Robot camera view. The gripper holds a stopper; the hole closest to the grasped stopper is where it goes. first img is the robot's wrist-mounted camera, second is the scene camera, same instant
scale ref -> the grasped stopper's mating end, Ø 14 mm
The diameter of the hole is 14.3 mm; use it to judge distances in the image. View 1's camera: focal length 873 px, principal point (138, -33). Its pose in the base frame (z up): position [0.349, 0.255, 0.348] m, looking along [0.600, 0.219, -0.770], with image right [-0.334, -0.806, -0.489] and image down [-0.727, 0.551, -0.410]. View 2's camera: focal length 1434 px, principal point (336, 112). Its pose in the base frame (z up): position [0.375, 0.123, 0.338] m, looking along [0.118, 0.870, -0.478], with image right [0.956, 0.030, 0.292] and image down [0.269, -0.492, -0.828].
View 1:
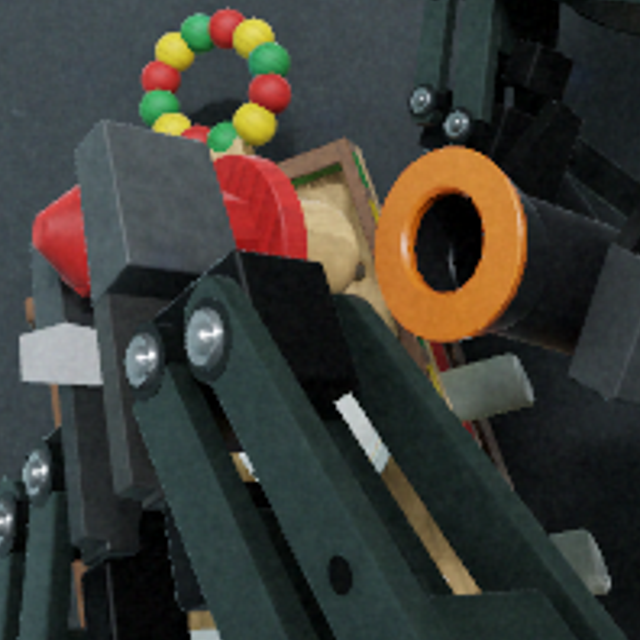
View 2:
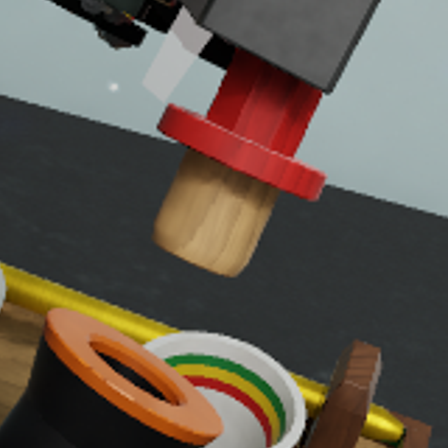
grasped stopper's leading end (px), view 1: (327, 252)
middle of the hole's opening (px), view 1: (440, 240)
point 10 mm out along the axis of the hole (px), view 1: (388, 223)
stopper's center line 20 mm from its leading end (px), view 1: (213, 244)
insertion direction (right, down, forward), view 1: [0.86, 0.35, 0.37]
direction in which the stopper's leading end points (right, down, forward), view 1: [0.85, 0.21, 0.48]
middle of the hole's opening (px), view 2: (137, 369)
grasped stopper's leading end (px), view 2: (193, 258)
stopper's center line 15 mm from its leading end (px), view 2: (239, 158)
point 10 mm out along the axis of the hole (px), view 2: (180, 306)
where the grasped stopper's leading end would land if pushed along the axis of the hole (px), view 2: (130, 348)
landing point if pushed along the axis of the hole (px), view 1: (405, 276)

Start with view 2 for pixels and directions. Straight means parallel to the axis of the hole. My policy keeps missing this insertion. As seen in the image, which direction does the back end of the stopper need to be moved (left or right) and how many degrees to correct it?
Right, 10 degrees

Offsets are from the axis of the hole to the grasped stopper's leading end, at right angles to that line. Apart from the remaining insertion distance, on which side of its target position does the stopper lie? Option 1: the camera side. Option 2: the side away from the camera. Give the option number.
2

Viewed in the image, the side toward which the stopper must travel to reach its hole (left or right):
Right

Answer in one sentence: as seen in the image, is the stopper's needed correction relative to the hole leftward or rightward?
Its needed correction is rightward.

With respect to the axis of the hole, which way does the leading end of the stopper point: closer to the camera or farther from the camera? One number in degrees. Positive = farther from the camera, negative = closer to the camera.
-1

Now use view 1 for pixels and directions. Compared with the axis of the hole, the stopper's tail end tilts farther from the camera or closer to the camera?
closer

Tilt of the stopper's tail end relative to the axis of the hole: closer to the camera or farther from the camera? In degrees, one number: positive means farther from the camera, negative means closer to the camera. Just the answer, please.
-5
